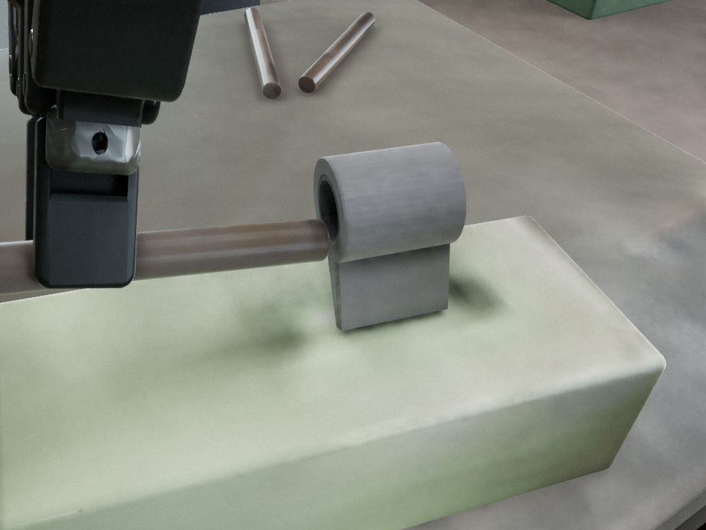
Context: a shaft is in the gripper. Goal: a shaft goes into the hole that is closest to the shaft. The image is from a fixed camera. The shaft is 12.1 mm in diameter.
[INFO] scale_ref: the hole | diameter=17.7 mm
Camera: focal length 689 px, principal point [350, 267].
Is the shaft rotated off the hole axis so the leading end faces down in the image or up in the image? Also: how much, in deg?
down, 4°
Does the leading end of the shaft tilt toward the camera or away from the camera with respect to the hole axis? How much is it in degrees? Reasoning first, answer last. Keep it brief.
If it were straight, the shaft would be seen about 76° from end-on
It's seen about 64° from end-on
Its back end leans 76 - 64 = 12° toward the camera, so its leading end points away from the camera
Answer: away, 12°
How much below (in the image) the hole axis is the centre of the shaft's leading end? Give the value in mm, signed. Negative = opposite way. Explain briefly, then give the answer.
Leading end at [322, 239], hole at [328, 210]
Gap along the axis ≈ 3.2 mm
Pushed straight in, it lands at [332, 238]
Its miss has a component of 27.7 px down in the image
Scale that way ≈ 3.49 px/mm
Offset = 27.7 / 3.49 = 7.9 mm
Answer: 7.9
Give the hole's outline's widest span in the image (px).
62 px
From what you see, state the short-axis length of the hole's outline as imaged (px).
16 px
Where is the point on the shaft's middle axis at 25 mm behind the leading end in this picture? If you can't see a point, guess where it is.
[238, 247]
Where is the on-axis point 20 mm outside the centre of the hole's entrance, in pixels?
[259, 221]
